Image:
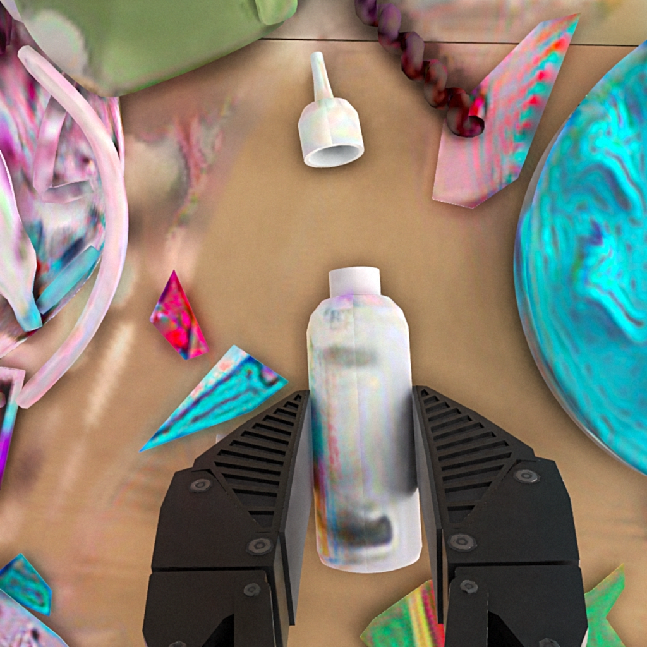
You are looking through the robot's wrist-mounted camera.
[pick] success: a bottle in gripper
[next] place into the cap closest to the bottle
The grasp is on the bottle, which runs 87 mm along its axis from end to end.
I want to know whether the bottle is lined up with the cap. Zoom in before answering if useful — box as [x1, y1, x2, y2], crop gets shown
[150, 60, 550, 460]
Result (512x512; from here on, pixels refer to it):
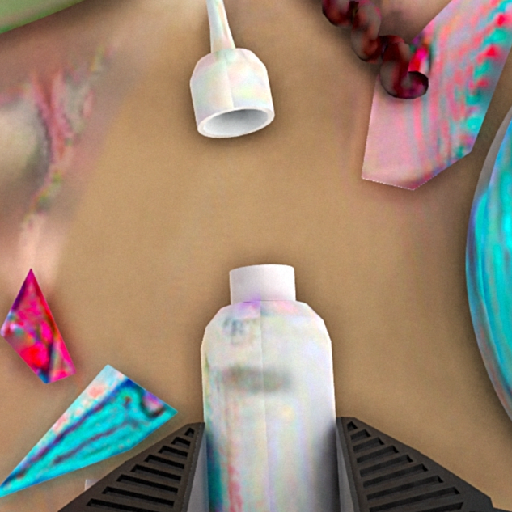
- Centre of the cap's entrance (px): (236, 122)
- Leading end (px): (261, 270)
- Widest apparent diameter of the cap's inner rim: 66 px
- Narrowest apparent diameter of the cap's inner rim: 24 px
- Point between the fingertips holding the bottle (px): (273, 471)
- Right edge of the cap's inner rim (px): (268, 116)
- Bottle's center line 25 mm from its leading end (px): (267, 374)
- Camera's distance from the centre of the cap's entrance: 21.2 cm
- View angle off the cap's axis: 70 degrees
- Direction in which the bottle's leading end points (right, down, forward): [-0.05, -0.99, 0.10]
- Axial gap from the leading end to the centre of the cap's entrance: 40 mm
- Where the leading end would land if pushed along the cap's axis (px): (233, 113)

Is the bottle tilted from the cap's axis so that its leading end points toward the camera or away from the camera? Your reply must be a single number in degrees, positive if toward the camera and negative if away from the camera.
0

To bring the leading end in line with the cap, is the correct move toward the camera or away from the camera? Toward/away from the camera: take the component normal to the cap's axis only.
Away

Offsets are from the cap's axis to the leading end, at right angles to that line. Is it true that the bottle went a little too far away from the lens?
No
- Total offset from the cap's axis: 6 mm
